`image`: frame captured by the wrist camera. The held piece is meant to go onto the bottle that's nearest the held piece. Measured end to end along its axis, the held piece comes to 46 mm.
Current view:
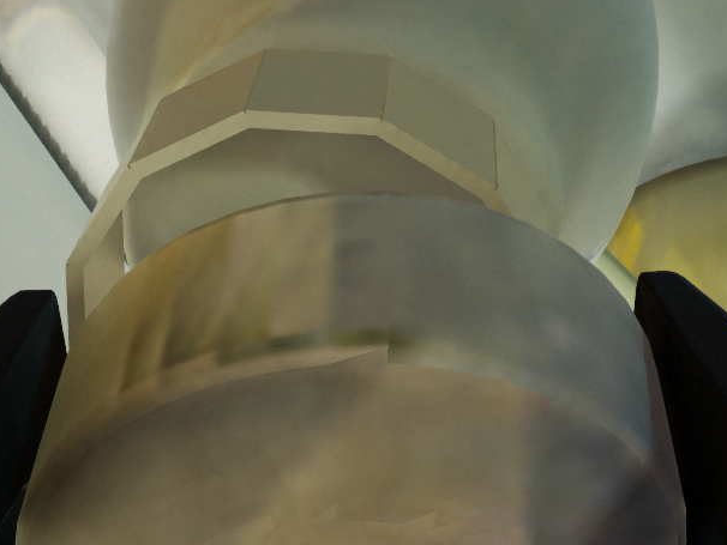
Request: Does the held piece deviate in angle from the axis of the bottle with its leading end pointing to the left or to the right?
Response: Left
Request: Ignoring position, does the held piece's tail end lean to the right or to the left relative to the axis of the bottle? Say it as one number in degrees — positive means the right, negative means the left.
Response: 7
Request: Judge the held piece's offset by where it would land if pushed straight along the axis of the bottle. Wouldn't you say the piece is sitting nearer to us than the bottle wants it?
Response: No
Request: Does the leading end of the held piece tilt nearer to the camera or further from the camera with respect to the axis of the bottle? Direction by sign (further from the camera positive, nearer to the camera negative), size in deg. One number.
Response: -9
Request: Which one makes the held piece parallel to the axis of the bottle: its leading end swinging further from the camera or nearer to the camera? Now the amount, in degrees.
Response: Further, 9°
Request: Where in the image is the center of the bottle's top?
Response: x=307, y=335
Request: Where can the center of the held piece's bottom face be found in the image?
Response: x=356, y=408
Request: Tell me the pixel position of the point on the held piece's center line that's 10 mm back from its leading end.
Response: x=360, y=511
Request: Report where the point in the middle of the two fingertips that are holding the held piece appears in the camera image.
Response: x=349, y=341
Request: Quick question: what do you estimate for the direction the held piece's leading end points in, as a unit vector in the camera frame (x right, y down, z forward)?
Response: [-0.03, -0.52, 0.85]
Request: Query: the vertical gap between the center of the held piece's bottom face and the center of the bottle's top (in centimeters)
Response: 0.66 cm
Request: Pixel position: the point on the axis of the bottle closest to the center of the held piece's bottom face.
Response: x=298, y=382
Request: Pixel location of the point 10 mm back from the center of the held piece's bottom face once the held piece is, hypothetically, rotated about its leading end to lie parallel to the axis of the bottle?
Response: x=347, y=492
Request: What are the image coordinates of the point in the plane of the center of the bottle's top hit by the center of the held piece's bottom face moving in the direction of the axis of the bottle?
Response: x=362, y=360
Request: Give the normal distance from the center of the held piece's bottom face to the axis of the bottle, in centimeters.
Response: 0.48 cm
